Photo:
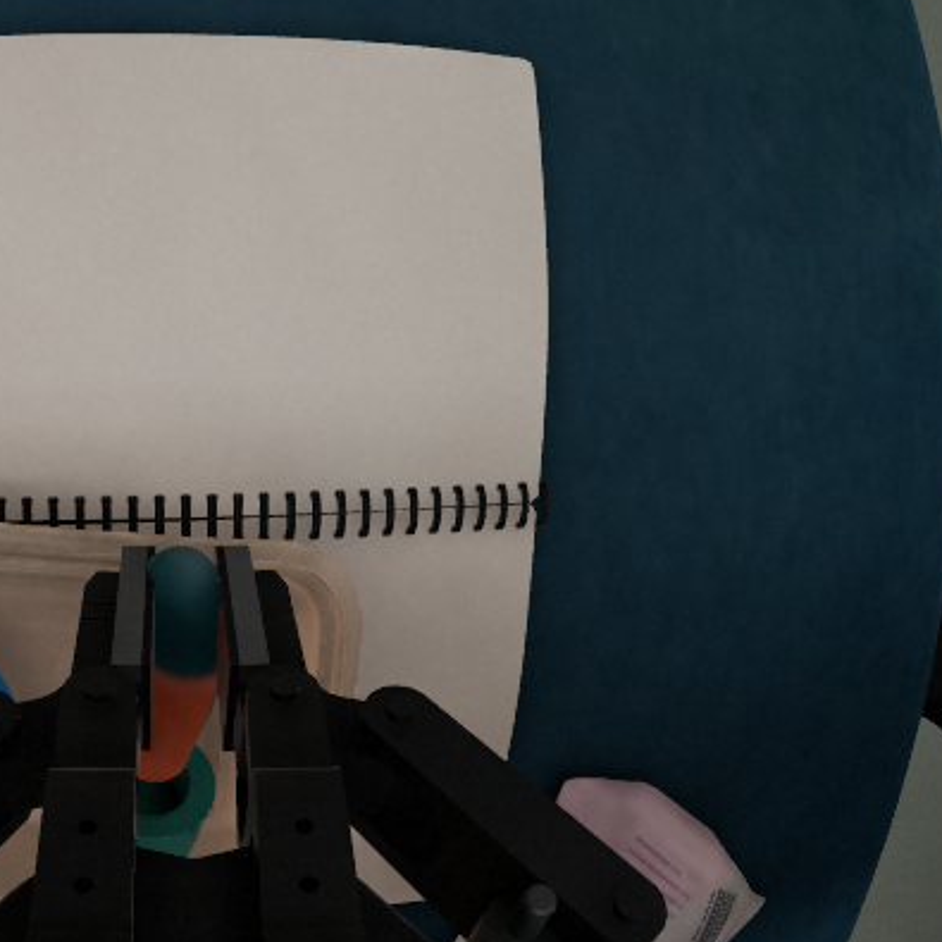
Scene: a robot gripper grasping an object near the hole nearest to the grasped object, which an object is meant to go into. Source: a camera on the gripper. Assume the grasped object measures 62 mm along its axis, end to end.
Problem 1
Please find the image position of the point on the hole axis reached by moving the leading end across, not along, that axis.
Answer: (159, 746)

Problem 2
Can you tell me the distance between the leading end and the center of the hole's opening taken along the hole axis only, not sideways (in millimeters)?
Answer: 16.0 mm

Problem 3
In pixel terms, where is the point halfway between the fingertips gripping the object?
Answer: (185, 603)

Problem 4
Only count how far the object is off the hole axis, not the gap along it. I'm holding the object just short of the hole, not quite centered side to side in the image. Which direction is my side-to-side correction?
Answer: Rightward.

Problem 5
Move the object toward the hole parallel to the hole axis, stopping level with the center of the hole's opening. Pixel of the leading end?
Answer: (139, 782)

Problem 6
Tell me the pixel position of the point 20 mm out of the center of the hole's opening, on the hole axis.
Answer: (162, 737)

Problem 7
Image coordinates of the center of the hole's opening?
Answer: (149, 779)

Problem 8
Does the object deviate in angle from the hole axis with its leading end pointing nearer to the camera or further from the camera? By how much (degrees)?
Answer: Nearer, 4°

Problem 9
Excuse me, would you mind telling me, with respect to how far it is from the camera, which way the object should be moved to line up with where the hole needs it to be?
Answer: Farther from the camera

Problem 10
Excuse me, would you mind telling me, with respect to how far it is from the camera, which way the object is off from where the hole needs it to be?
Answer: Too near the camera

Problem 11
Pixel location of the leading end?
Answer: (149, 749)
